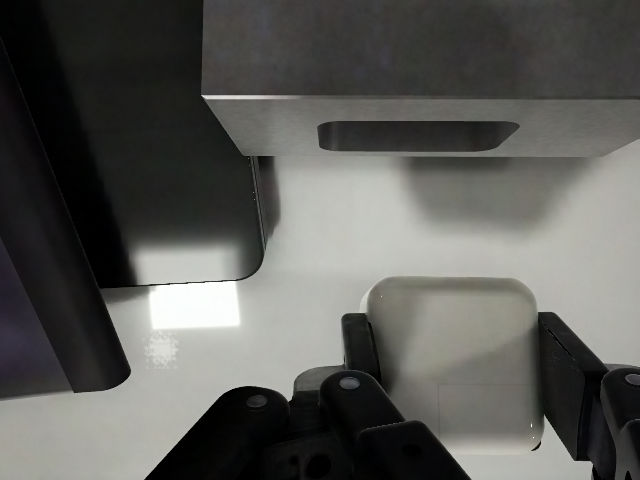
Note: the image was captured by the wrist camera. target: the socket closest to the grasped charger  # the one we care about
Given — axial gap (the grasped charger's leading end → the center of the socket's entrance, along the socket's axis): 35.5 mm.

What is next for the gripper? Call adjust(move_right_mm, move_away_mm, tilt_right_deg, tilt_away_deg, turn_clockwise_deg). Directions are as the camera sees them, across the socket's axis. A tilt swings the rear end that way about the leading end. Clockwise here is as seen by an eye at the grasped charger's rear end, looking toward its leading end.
adjust(-7.8, -23.1, -1, 7, -4)
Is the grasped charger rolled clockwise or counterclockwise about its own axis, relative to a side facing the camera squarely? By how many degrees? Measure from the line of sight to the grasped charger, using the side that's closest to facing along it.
Clockwise, 14 deg
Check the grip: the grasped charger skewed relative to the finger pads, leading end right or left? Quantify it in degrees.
Right, 1 deg
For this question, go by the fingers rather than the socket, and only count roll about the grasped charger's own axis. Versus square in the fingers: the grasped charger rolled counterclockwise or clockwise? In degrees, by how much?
Clockwise, 3 deg
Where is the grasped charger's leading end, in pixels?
(443, 281)
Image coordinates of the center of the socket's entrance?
(412, 137)
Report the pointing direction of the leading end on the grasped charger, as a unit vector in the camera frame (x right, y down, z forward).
[0.01, -0.98, 0.20]
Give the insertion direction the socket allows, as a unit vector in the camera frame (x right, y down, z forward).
[0.01, -1.00, 0.08]
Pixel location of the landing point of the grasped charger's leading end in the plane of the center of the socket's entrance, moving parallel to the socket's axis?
(442, 156)
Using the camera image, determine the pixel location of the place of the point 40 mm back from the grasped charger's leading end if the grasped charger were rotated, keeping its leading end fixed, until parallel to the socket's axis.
(444, 426)
